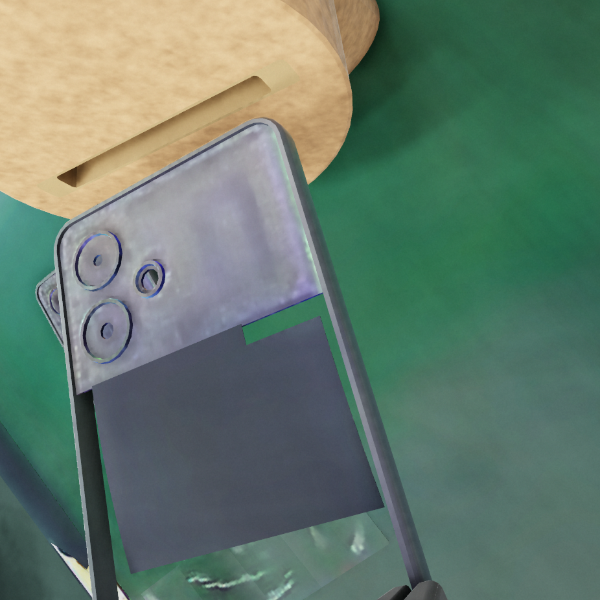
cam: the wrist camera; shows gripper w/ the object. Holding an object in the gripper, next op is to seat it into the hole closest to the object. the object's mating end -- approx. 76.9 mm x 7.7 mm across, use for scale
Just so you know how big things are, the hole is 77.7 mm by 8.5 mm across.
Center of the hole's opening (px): (155, 137)
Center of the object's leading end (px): (160, 175)
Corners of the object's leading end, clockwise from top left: (57, 223), (259, 110), (273, 123), (77, 230)
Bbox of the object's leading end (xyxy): [57, 110, 273, 230]
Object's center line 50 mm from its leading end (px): (197, 349)
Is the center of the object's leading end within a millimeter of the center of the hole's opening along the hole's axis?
No
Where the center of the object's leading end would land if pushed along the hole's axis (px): (158, 118)
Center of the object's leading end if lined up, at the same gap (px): (157, 193)
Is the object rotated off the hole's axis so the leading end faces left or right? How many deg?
Left, 8.8°
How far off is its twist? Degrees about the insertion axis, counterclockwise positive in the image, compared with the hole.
-2.6
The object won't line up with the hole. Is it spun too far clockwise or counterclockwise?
It's spun 2.6° too far clockwise.
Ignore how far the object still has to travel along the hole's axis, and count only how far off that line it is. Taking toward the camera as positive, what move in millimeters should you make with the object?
-9.1 mm
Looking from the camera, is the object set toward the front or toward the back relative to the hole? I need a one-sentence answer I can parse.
It is set toward the front.
